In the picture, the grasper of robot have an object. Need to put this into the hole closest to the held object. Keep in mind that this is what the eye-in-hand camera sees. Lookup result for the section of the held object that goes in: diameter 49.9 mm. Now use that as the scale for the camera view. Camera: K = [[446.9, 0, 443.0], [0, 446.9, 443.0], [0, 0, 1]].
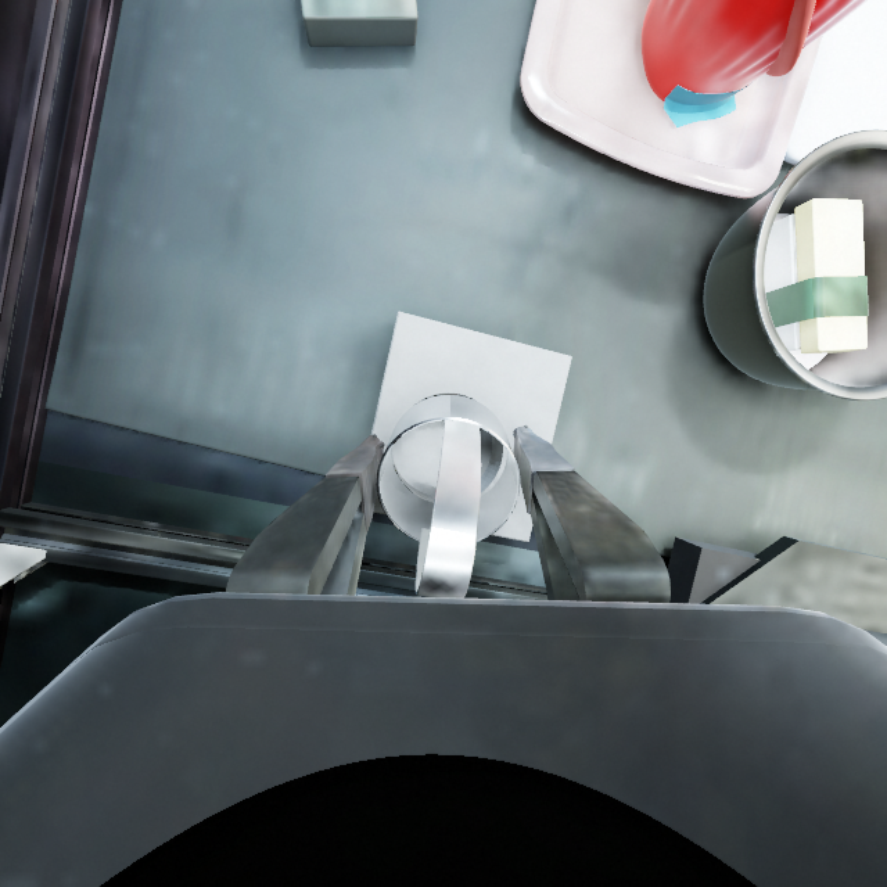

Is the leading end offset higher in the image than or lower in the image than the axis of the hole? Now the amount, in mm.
higher, 0.5 mm
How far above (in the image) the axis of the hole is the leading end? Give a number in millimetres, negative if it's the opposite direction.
0.5
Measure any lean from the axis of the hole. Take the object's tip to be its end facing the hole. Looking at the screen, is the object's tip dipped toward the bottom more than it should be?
No
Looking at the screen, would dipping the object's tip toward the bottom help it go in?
Yes
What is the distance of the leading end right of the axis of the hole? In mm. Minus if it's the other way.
-3.8
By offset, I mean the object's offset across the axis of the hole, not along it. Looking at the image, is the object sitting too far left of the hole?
Yes
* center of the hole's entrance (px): [448, 449]
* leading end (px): [449, 453]
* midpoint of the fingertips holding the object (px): [448, 441]
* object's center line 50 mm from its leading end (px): [447, 512]
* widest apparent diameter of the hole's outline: 112 px
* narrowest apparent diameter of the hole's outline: 110 px
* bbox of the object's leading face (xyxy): [389, 394, 509, 506]
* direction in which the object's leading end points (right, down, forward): [0.02, -0.35, 0.94]
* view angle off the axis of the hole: 9°
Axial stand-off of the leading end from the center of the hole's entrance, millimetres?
Unclear when looking along the axis: roughly 12 to 34 mm. A side view would help.
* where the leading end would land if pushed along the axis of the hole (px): [440, 448]
